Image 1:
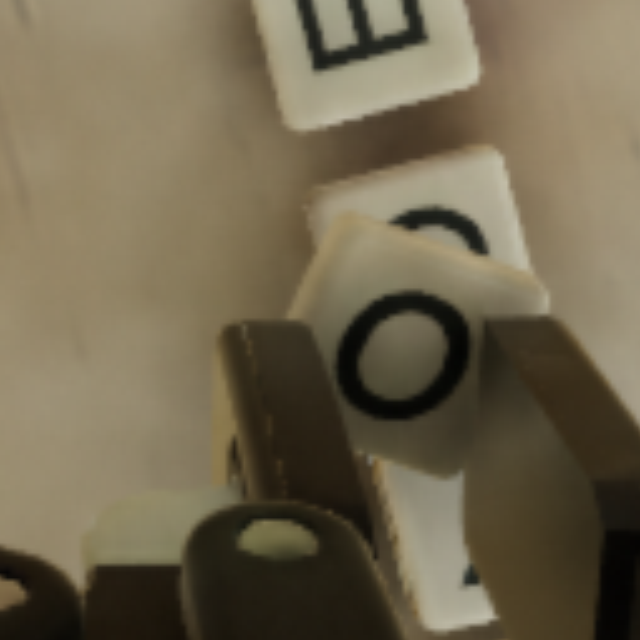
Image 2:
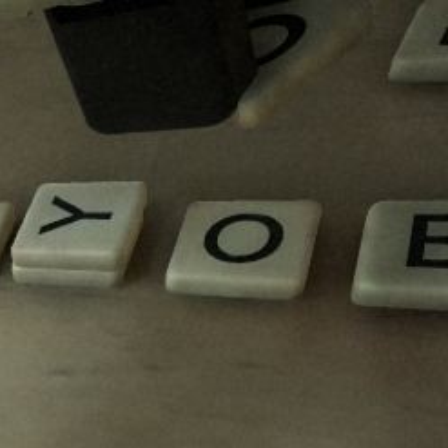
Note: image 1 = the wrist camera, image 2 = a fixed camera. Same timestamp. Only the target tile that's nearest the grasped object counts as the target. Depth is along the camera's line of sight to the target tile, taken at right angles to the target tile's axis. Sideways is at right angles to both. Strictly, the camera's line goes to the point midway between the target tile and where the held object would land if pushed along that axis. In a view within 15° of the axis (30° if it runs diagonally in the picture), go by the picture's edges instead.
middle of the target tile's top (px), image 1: (426, 263)
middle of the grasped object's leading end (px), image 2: (258, 71)
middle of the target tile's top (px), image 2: (243, 237)
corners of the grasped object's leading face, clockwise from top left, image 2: (154, 109), (260, 17), (383, 25), (256, 131)
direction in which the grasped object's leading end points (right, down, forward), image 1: [-0.02, -0.38, 0.93]
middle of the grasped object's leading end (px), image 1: (393, 338)
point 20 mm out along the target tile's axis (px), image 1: (454, 292)
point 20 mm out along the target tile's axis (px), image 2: (258, 131)
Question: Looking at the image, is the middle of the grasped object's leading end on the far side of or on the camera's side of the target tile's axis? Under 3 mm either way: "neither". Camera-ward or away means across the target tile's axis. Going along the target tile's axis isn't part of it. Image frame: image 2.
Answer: far side
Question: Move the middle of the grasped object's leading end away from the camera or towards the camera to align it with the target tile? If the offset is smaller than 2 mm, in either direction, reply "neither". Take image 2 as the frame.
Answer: towards
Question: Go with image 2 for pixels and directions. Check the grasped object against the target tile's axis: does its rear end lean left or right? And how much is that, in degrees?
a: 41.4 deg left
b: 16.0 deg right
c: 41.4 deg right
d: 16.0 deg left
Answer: d
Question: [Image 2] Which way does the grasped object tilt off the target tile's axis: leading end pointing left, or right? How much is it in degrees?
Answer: 16.0 deg right
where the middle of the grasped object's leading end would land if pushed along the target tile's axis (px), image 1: (365, 296)
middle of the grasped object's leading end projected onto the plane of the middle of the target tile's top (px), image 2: (239, 210)
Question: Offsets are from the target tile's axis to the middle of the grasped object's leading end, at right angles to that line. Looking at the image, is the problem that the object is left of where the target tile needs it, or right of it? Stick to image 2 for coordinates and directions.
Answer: It's left of it.
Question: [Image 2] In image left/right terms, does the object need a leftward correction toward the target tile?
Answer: No
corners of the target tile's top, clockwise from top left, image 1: (303, 195), (500, 142), (549, 332), (353, 382)
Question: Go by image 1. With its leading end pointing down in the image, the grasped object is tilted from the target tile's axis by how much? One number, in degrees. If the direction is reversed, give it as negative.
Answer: -14.2
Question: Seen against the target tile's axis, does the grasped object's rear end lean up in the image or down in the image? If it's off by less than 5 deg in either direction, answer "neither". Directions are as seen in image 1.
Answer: down
